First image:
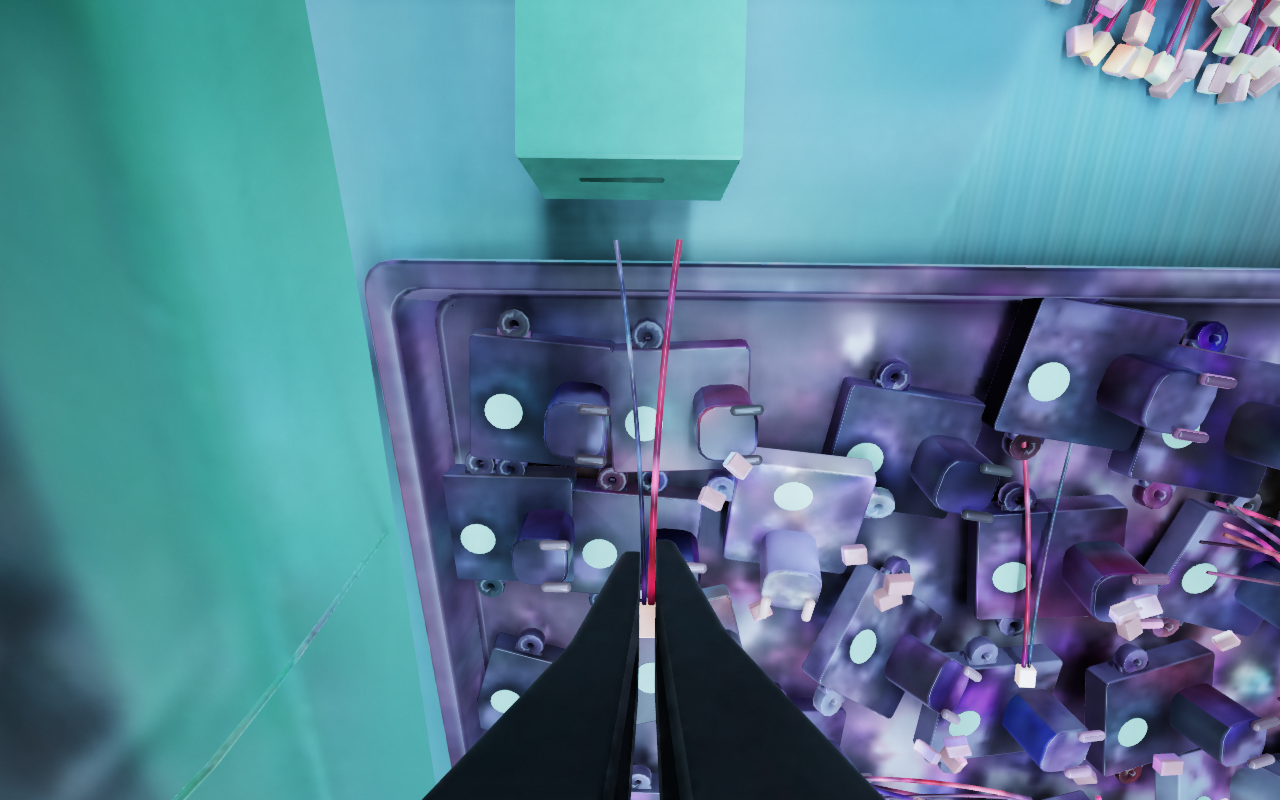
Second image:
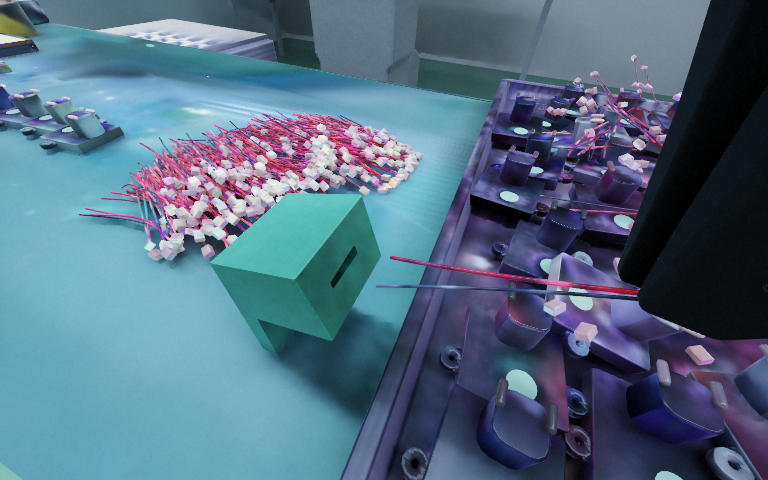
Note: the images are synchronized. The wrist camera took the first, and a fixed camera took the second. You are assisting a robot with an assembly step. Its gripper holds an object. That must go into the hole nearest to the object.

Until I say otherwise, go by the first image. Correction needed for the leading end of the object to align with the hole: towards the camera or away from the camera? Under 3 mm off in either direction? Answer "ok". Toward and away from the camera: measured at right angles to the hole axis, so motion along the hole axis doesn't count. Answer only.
Towards
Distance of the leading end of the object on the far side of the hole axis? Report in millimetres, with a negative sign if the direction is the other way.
4.9
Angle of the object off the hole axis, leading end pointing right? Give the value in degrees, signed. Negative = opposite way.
0
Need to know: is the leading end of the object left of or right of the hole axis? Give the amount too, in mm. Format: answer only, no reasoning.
Right, 4.8 mm
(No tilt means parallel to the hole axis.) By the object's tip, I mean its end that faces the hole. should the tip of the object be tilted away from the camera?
no
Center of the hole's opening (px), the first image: [621, 179]
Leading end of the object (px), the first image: [648, 239]
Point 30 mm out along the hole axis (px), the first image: [619, 354]
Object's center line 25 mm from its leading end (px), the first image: [646, 376]
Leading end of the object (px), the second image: [383, 270]
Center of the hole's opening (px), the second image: [344, 266]
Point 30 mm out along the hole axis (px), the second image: [448, 282]
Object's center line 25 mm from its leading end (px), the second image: [471, 280]
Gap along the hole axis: 9.1 mm
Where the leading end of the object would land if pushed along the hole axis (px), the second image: [357, 266]
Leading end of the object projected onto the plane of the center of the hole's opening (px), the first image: [648, 188]
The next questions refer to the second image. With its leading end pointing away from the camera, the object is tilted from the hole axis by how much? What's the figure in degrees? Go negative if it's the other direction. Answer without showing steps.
2
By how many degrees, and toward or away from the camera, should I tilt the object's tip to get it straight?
2 degrees, toward the camera.
